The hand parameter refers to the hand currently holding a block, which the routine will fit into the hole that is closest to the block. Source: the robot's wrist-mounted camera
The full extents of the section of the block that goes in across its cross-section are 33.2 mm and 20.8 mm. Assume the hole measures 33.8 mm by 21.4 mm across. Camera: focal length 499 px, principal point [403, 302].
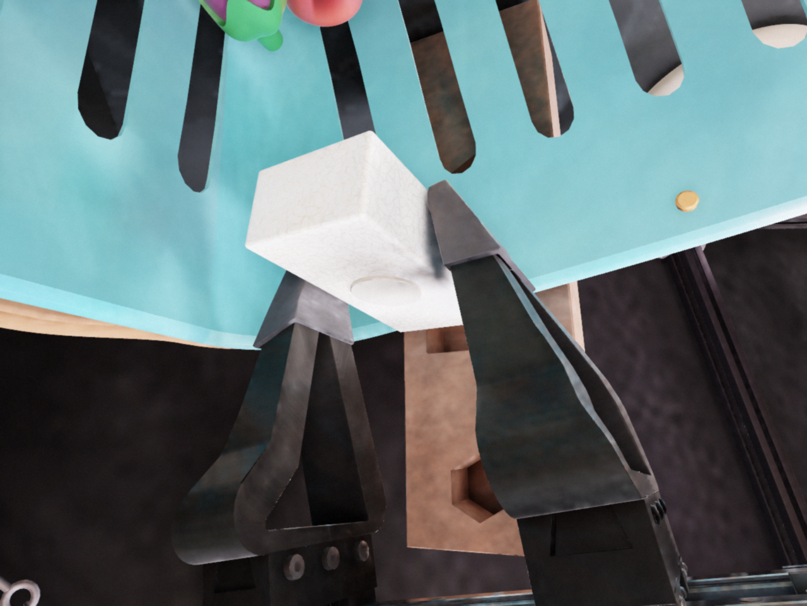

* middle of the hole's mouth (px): [469, 320]
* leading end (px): [445, 297]
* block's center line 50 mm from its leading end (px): [354, 228]
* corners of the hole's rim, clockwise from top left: [424, 297], [514, 285], [519, 345], [426, 354]
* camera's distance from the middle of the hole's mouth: 18.0 cm
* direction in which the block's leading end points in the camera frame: [0.51, 0.33, 0.79]
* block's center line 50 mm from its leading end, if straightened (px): [373, 244]
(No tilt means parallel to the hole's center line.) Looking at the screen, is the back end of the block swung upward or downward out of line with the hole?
upward
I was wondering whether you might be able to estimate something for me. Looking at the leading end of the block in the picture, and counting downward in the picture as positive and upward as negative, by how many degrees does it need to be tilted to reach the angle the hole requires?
-6°
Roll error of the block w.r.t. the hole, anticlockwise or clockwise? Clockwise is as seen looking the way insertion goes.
clockwise
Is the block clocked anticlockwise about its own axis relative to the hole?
no
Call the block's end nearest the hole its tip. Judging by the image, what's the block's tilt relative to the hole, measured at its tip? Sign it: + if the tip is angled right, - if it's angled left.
7°
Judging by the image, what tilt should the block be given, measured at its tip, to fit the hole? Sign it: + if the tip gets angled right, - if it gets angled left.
-7°
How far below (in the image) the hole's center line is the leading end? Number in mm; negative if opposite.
-3.5
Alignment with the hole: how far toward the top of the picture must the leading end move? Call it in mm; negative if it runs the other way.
-3.5
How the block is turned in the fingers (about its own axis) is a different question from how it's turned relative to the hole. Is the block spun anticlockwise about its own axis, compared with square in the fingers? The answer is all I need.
no
